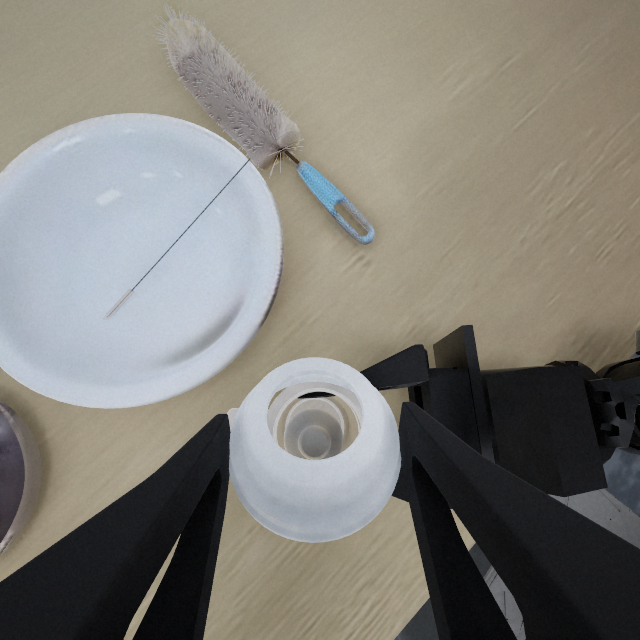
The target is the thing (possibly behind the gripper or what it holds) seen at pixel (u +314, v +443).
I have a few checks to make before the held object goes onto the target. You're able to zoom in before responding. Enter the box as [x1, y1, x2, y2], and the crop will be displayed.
[180, 340, 430, 590]
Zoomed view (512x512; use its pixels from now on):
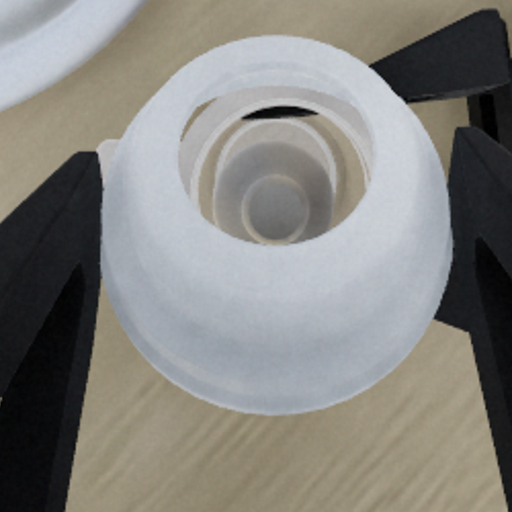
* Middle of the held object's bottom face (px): x=276, y=219
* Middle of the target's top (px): x=276, y=211
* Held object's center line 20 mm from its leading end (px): x=276, y=159
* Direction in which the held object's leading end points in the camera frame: [-0.01, 0.65, 0.76]
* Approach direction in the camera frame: [-0.03, 0.23, 0.97]

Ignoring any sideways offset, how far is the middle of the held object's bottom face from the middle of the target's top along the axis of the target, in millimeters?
Can't tell exactly from nearly end-on: probably 10 to 25 mm. A look from the side would settle it.
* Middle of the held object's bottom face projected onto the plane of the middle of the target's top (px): x=273, y=208
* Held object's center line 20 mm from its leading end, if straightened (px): x=279, y=234

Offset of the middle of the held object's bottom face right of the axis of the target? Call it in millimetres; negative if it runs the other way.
-0.4

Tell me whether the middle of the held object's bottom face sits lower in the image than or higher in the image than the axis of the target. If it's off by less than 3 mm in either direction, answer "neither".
neither

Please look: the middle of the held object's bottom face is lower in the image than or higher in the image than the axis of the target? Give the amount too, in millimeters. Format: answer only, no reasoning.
Higher, 0.5 mm

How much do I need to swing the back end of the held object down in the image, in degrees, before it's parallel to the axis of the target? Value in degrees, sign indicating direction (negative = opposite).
26.9

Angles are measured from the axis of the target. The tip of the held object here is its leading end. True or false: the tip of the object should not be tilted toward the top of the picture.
False
